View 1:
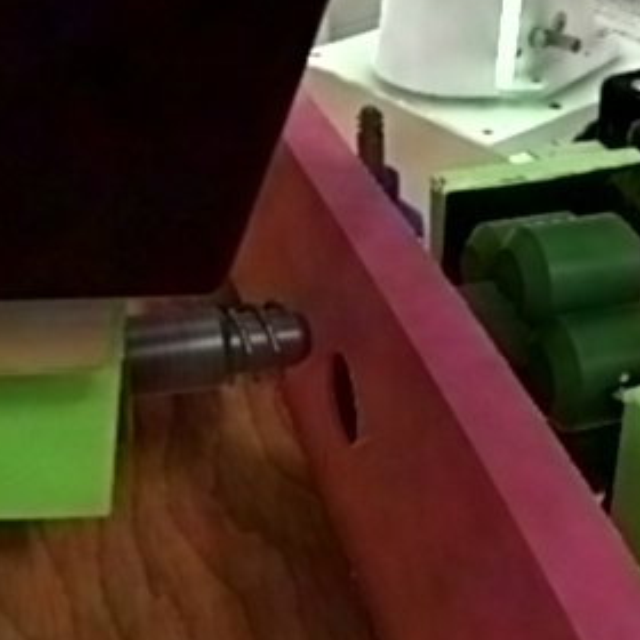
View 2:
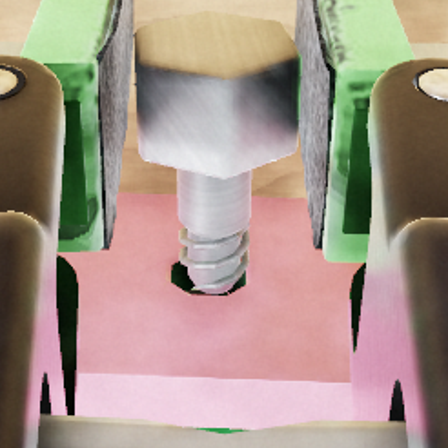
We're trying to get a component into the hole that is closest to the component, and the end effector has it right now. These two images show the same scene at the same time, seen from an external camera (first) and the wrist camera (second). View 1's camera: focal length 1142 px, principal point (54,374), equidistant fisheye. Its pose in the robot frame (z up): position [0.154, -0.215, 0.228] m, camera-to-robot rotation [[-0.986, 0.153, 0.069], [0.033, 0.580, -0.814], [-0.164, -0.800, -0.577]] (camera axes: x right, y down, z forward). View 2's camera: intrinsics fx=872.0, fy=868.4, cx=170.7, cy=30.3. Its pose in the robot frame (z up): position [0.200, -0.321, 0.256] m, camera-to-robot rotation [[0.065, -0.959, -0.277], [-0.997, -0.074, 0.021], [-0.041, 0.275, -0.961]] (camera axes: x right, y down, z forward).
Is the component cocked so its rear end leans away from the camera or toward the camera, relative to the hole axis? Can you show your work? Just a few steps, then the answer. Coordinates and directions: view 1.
If it were straight, the component would be seen about 78° from end-on
It's seen about 75° from end-on
Its rear end leans 78 - 75 = 3° toward the camera, so its leading end points away from the camera
Final answer: toward
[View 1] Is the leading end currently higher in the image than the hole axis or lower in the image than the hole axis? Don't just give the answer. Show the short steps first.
Leading end at (306,335), hole at (341,398)
Gap along the axis ≈ 4.3 mm
Pushed straight in, it lands at (340,330)
Its miss has a component of 67.1 px up in the image
Scale that way ≈ 8.1 px/mm
Offset = 67.1 / 8.1 = 8.3 mm
Final answer: higher
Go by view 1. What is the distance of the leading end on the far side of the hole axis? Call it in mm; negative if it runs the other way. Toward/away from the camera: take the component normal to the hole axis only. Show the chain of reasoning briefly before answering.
View 1: leading end at (306,335), hole at (341,398)
View 2: leading end at (214,283), hole at (208,270)
Let g be the gap along the axis, d the offset away from view 1's camera, and s the offset downward in view 1
s ≈ -8.3 mm
In view 1 it looks 2.8 mm out along the axis: 0.97 g + 0.24 d + 0.01 s = 2.8
In view 2 it looks 0.8 mm across the axis (right is positive): 0.79 d - 0.61 s = 0.8
Solving: g = 4.3 mm, d = -5.4 mm
Final answer: -5.4
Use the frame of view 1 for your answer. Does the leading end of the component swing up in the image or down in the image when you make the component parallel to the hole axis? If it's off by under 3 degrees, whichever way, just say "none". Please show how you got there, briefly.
Leading end at (306,335)
20 mm back along its center line: (144,355)
If it were straight, that would be at (144,361)
The difference has a component of 5.8 px up in the image
At about 8.44 px/mm, that's 5.8 / 8.44 = 0.7 mm
Its rear end leans asin(0.7 / 20) = 2° that way, so its leading end points down in the image
Final answer: none
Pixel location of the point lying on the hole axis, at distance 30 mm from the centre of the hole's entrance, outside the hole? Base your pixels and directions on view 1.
(106,436)
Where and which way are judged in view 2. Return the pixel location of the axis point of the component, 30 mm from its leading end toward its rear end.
(214,89)
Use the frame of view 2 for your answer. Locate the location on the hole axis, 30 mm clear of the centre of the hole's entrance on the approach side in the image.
(213,86)
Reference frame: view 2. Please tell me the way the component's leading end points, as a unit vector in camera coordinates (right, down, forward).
[0.01, 0.93, 0.36]
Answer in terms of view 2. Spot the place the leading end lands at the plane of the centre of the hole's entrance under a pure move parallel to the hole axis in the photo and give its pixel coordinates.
(213,309)
